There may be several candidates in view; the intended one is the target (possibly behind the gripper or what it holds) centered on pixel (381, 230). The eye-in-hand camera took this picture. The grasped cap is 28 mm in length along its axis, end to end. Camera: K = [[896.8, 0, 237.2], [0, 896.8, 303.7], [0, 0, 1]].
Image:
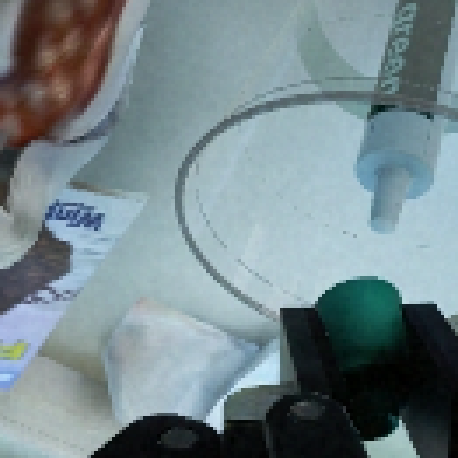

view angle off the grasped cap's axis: 52 degrees
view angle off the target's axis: 53 degrees
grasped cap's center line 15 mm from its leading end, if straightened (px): [341, 371]
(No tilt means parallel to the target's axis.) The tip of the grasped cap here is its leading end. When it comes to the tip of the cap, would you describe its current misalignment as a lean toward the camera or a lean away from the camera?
Away
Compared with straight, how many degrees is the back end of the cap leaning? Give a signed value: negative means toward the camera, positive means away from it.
-8°
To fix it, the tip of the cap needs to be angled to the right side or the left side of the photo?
It needs to be angled to the right side.
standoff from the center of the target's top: 25.0 mm
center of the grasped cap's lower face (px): [356, 304]
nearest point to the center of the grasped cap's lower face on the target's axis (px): [360, 328]
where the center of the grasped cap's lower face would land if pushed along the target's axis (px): [378, 204]
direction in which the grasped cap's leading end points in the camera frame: [-0.01, -0.78, 0.62]
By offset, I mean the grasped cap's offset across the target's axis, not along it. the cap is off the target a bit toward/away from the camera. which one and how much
toward, 8.6 mm
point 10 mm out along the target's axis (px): [372, 268]
